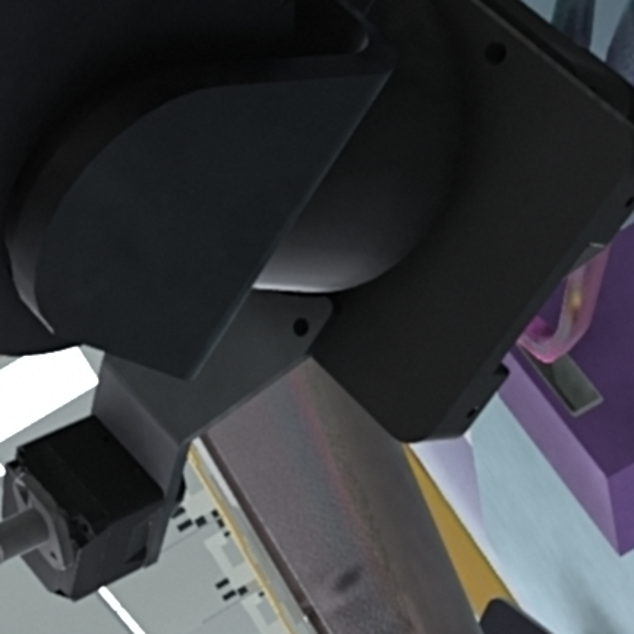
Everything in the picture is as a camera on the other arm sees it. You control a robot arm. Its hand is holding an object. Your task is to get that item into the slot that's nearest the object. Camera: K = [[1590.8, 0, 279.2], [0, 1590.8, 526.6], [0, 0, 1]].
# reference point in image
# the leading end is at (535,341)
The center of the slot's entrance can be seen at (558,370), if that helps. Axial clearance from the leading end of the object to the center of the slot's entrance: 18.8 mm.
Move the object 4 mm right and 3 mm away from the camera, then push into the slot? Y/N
No. Swing the object's rear end 15.9 deg left and 5.2 deg toward the camera, pivoting on its leading end. Roll it 13.4 deg clockwise, as seen from its rear end. Then make that move, and push it straight in.
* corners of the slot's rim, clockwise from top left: (517,343), (544,328), (600,397), (572,413)
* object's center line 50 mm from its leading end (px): (565,190)
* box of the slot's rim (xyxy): [517, 328, 600, 413]
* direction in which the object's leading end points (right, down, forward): [-0.01, 0.60, 0.80]
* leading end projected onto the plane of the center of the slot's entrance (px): (543,384)
